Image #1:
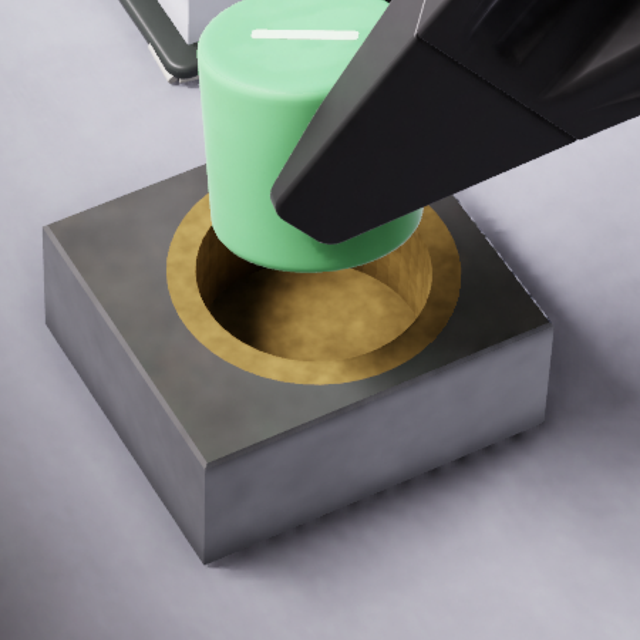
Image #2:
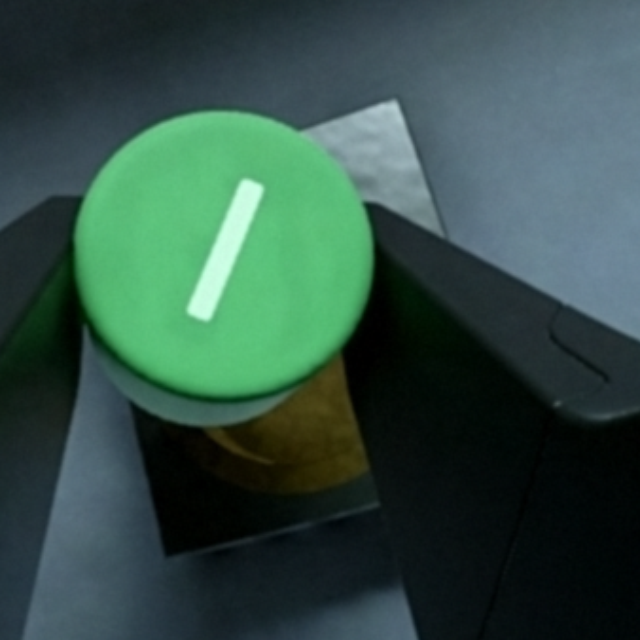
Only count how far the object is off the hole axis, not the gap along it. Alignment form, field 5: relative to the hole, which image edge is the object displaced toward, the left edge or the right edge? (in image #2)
Left edge
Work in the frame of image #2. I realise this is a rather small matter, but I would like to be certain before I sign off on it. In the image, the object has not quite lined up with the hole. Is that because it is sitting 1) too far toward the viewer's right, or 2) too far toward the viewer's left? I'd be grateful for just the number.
2
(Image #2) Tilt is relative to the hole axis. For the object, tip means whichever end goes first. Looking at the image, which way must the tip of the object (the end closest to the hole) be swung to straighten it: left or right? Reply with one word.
right
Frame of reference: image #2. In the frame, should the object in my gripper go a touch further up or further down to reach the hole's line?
down
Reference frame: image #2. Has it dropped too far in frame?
No
